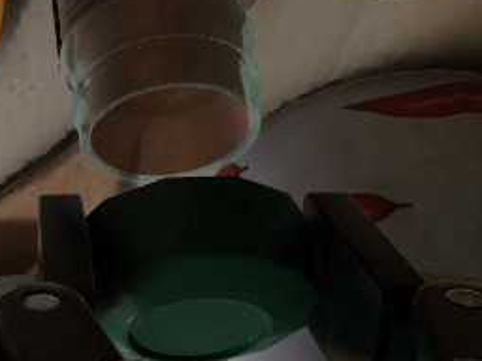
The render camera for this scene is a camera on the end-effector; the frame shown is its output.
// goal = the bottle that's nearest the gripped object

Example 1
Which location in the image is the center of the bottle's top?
[170, 137]

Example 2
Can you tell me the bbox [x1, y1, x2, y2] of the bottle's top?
[79, 81, 262, 184]

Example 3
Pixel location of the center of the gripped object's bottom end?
[185, 242]

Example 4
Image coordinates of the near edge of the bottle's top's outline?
[162, 82]

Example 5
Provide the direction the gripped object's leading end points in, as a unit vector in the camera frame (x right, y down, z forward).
[-0.01, -0.83, 0.55]

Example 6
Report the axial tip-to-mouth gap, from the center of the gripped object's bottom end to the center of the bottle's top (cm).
2.64

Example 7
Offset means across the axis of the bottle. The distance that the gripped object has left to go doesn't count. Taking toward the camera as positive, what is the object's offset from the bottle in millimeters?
6.0 mm

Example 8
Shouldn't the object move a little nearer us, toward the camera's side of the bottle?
No

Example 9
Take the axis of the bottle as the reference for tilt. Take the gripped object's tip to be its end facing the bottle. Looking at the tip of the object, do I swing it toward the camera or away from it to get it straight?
Toward

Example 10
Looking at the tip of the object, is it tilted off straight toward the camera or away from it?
Away

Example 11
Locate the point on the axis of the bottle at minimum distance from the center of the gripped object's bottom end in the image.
[187, 258]

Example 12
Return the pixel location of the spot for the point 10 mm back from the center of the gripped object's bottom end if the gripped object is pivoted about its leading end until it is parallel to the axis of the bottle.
[193, 294]
